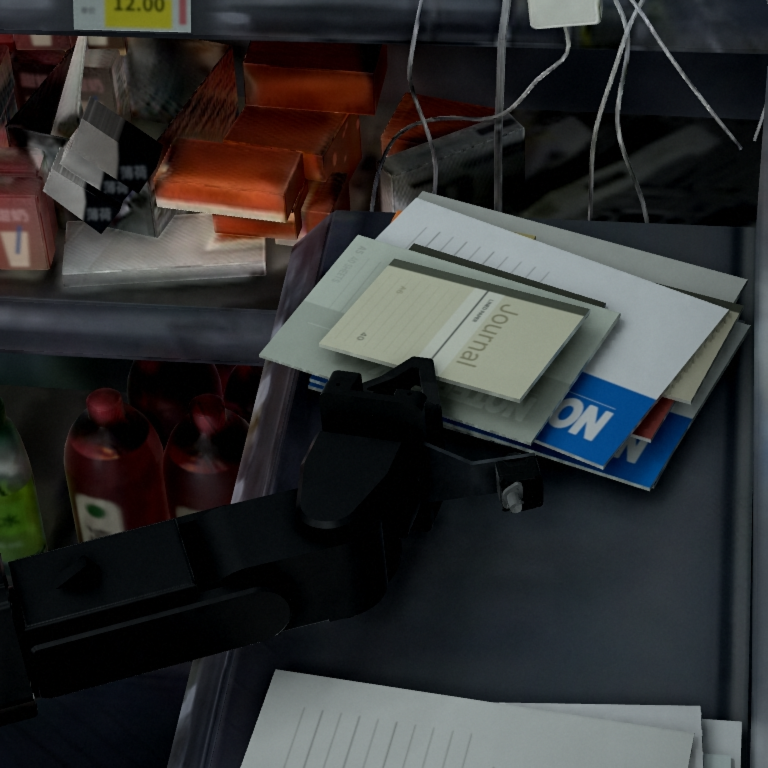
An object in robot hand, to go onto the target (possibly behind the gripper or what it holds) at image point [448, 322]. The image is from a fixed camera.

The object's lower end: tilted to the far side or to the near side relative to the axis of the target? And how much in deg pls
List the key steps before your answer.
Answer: If it were straight, the object would be seen about 49° from end-on
It's seen about 53° from end-on
Its upper end leans 53 - 49 = 4° to the far side, so its lower end points to the near side
=> 4° to the near side
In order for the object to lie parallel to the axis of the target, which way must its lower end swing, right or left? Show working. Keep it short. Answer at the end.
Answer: Lower end at (455, 330)
10 mm back along its center line: (454, 317)
If it were straight, that would be at (454, 318)
The difference has a component of 0.5 px left
At about 1.54 px/mm, that's 0.5 / 1.54 = 0.3 mm
Its upper end leans asin(0.3 / 10) = 2° that way, so its lower end points right
=> left
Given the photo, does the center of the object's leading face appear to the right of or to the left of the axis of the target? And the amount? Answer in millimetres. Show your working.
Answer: Lower end at (455, 330), target at (448, 322)
Gap along the axis ≈ 13.7 mm
Pushed straight on, it lands at (455, 345)
Its miss has a component of 6.9 px right
Scale that way ≈ 1.52 px/mm
Offset = 6.9 / 1.52 = 4.5 mm
=> 4.5 mm right
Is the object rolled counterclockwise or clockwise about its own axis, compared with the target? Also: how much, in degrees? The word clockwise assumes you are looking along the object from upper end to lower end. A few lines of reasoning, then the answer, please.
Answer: Across its lower end, its midline runs from (358, 303) to (555, 357)
Matched to the target, that would run from (357, 304) to (556, 356)
So it's rolled about 1° clockwise
=> 1° clockwise
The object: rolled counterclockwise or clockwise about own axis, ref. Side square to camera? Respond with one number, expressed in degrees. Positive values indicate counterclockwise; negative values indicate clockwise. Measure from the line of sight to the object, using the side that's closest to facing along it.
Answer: -30
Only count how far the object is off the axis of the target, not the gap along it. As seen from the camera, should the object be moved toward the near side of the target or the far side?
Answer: far
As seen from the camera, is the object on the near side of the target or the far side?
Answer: near
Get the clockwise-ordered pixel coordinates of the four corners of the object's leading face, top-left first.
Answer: (395, 262), (590, 313), (519, 403), (319, 347)
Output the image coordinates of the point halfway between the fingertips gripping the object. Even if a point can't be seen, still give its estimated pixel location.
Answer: (423, 362)
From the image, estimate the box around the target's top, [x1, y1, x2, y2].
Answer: [294, 238, 619, 413]
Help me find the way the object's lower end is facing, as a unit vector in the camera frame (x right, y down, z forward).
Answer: [0.08, 0.78, 0.62]
